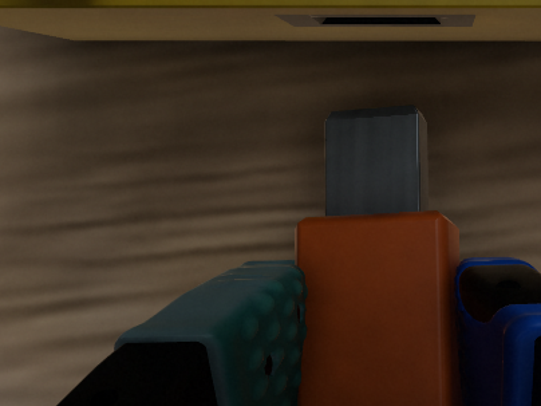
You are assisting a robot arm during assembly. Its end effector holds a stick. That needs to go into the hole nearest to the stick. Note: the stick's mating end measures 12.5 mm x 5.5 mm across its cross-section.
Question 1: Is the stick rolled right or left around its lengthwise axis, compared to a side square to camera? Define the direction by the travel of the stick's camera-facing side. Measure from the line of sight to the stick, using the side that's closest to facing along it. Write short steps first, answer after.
Across its leading end, its midline runs from x=330, y=115 to x=422, y=107
Square to the camera, that would run from x=327, y=111 to x=423, y=111
So it's rolled about 15° left
So: Left

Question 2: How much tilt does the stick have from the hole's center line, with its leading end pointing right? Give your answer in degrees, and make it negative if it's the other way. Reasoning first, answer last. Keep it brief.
Leading end at x=376, y=111
30 mm back along its center line: x=379, y=342
If it were straight, that would be at x=377, y=335
The difference has a component of 1.7 px right
At about 7.61 px/mm, that's 1.7 / 7.61 = 0.2 mm
Its tail end leans asin(0.2 / 30) = 0° that way
So: 0

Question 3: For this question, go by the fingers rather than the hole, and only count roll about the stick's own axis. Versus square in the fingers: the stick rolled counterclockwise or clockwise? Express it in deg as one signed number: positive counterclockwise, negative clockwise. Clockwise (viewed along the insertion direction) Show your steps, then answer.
Across its leading end, its midline runs from x=330, y=115 to x=422, y=107
Square in the fingers, that would run from x=328, y=112 to x=423, y=110
So it's rolled about 11° counterclockwise
So: 11

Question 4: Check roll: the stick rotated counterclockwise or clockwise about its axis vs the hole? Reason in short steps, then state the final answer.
Across its leading end, its midline runs from x=330, y=115 to x=422, y=107
Matched to the hole, that would run from x=328, y=112 to x=423, y=110
So it's rolled about 11° counterclockwise
So: Counterclockwise

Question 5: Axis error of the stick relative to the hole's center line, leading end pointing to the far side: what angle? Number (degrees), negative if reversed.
15

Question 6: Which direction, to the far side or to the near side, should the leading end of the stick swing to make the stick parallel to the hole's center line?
Near side
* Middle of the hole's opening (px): x=378, y=20
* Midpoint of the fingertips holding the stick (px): x=388, y=295
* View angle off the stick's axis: 75°
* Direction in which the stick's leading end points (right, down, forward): [-0.02, -1.00, 0.10]
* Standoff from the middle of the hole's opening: 11.3 mm
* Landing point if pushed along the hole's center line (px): x=375, y=22
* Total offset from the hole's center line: 1.7 mm
